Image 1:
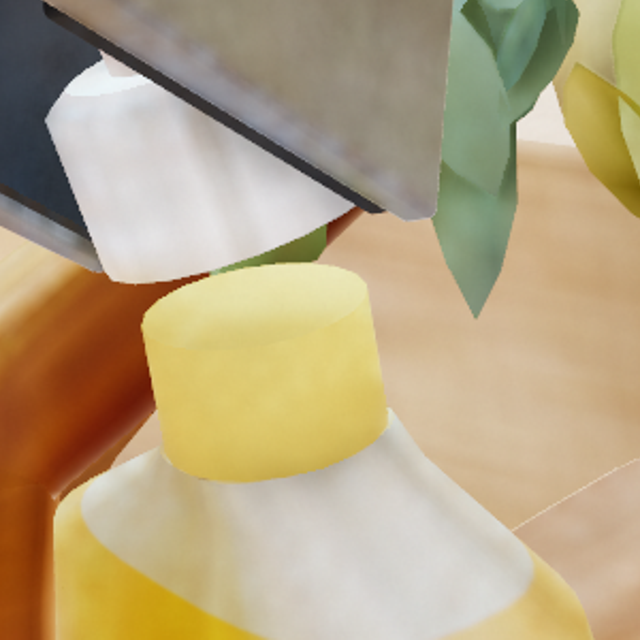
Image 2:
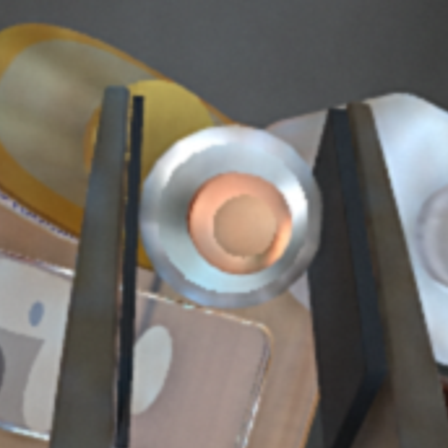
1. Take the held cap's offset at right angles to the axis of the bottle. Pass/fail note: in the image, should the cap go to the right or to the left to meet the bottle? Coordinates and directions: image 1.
To the left

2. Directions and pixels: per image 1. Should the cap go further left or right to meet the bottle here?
left

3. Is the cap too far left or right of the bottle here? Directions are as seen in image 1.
right

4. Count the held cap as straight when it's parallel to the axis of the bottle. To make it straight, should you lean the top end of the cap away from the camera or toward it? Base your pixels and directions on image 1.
toward

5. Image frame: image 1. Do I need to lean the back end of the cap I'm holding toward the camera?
Yes.

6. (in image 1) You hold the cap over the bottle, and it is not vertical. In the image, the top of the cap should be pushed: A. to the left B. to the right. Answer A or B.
B

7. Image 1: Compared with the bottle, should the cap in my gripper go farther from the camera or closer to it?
It should go farther from the camera.

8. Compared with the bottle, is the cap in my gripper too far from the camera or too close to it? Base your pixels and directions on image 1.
It's too close to the camera.
